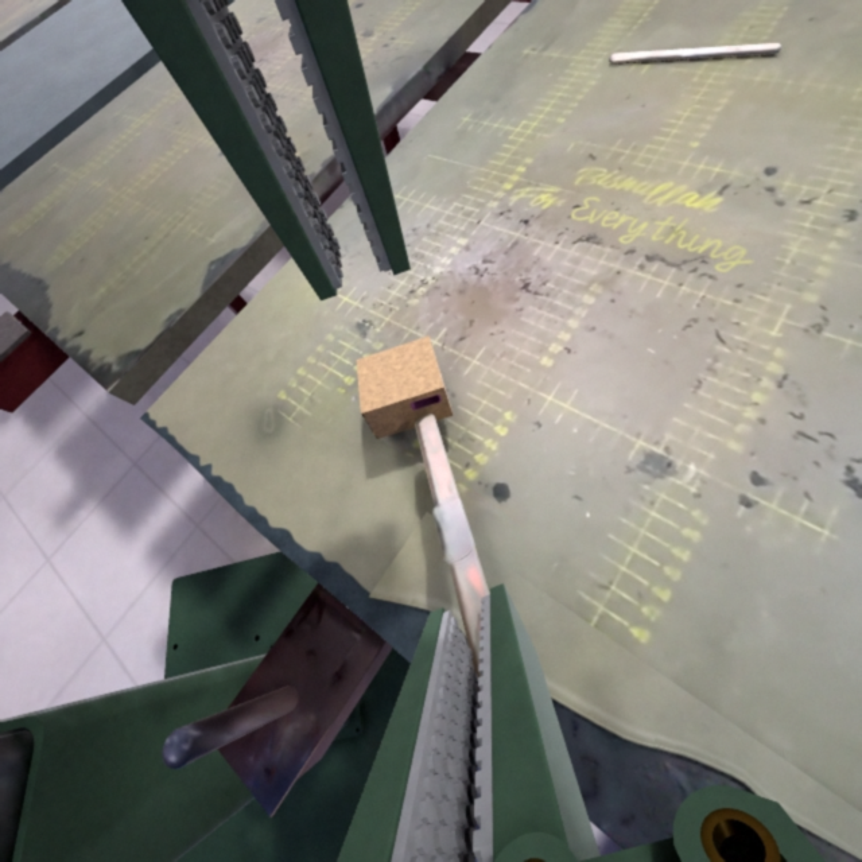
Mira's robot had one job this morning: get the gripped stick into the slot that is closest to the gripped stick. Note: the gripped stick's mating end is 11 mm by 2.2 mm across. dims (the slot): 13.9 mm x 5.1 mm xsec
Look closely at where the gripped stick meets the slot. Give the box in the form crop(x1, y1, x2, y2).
crop(350, 360, 490, 500)
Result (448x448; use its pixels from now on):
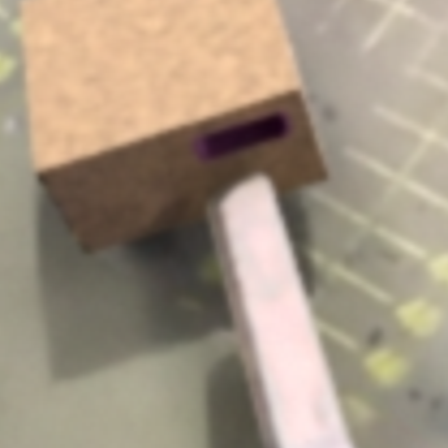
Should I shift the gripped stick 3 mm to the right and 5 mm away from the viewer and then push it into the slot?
No. That move goes the wrong way. Tilt the gripped stick's back end 6.2° away from the viewer, pivoting on its leading end. Roll it 14.3° clockwise, as seen from its back end. Move the gripped stick 3 mm to the right and 5 mm toward the viewer. Then guide it straight in.
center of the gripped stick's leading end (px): (235, 184)
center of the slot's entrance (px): (242, 136)
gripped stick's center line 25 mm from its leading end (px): (266, 296)
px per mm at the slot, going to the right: 6.3
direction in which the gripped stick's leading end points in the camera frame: [-0.19, -0.67, 0.72]
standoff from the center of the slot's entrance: 5 mm
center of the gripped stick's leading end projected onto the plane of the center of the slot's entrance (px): (229, 161)
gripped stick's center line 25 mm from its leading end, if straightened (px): (263, 309)
